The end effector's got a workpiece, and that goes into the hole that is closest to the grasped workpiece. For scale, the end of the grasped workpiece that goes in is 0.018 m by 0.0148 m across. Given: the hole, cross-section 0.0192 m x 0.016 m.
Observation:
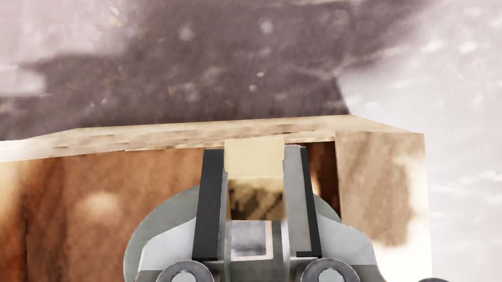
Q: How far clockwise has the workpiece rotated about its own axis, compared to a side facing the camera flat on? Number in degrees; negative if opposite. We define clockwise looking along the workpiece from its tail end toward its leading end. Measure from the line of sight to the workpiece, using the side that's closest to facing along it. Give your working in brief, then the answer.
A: Across its leading end, its midline runs from (226, 200) to (285, 201)
Square to the camera, that would run from (226, 199) to (285, 201)
So it's rolled about 2° counterclockwise
Final answer: -2

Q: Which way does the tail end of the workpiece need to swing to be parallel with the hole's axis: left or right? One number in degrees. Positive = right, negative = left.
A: -4

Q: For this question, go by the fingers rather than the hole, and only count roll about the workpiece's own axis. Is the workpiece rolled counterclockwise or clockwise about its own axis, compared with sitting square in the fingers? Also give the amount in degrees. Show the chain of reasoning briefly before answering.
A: Across its leading end, its midline runs from (226, 200) to (285, 201)
Square in the fingers, that would run from (226, 200) to (285, 200)
So it's rolled about 1° clockwise
Final answer: 1 degree clockwise

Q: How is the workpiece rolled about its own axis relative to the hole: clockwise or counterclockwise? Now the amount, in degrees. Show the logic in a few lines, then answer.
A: Across its leading end, its midline runs from (226, 200) to (285, 201)
Matched to the hole, that would run from (226, 200) to (285, 200)
So it's rolled about 0°
Final answer: 0 degrees

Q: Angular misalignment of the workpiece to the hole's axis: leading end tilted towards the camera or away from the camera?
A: away

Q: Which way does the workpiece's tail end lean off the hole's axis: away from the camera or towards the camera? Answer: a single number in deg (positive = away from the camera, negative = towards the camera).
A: -16

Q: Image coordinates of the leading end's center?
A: (256, 200)

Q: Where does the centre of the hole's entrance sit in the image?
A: (235, 238)

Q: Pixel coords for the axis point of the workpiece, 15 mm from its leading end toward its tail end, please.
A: (257, 167)

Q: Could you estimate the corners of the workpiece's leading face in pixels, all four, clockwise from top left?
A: (227, 181), (284, 181), (287, 221), (225, 220)

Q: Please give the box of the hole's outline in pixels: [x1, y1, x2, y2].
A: [202, 220, 266, 258]

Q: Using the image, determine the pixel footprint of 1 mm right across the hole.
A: 3.2

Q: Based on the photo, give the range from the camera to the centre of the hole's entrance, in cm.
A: 13.8 cm

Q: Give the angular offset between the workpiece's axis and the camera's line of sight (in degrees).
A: 37

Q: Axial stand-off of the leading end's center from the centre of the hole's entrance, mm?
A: 14.2 mm

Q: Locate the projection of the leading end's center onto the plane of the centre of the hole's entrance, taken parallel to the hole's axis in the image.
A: (259, 236)

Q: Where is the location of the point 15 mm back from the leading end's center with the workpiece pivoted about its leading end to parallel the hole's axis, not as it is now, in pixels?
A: (252, 158)

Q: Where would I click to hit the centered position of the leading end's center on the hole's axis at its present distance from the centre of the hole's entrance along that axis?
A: (230, 203)
